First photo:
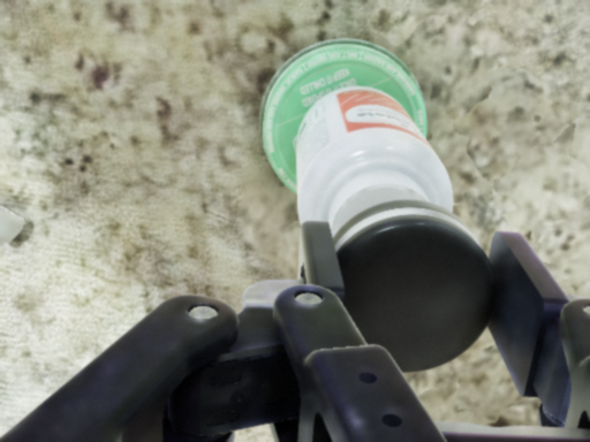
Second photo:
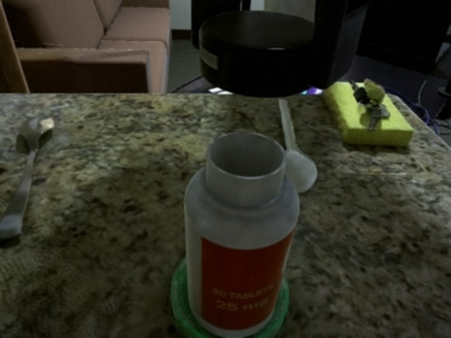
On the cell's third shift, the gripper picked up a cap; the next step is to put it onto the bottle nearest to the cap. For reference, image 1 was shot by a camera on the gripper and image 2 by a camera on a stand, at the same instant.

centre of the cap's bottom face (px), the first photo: (401, 274)
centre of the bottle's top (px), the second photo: (246, 153)
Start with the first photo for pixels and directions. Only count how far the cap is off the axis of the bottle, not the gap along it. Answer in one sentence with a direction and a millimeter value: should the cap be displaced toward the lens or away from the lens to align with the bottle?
It should be displaced 3.0 mm away from the lens.
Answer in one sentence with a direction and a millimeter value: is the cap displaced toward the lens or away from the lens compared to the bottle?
It is displaced 3.0 mm toward the lens.
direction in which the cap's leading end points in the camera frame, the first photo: [-0.01, -0.38, 0.92]
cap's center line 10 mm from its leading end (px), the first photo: (407, 293)
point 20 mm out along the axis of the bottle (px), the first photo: (394, 263)
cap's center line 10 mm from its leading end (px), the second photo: (261, 41)
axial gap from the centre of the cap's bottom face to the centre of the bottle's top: 32.9 mm
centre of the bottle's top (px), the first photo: (384, 235)
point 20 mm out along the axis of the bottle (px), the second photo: (251, 107)
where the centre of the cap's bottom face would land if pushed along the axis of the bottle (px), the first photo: (384, 225)
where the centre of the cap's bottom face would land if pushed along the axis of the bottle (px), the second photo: (249, 149)
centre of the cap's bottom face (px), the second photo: (258, 70)
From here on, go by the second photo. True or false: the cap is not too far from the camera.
False
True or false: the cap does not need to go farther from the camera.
True
